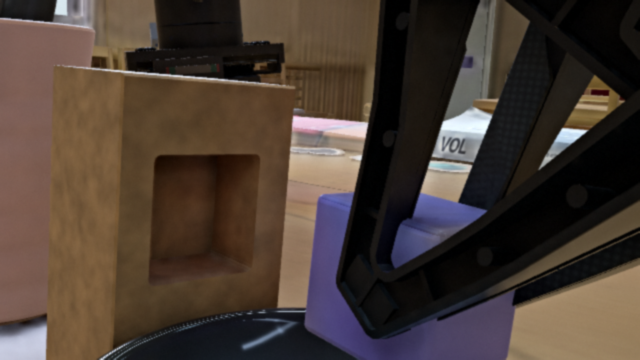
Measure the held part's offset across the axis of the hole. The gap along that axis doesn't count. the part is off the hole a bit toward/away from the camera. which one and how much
away, 16 mm
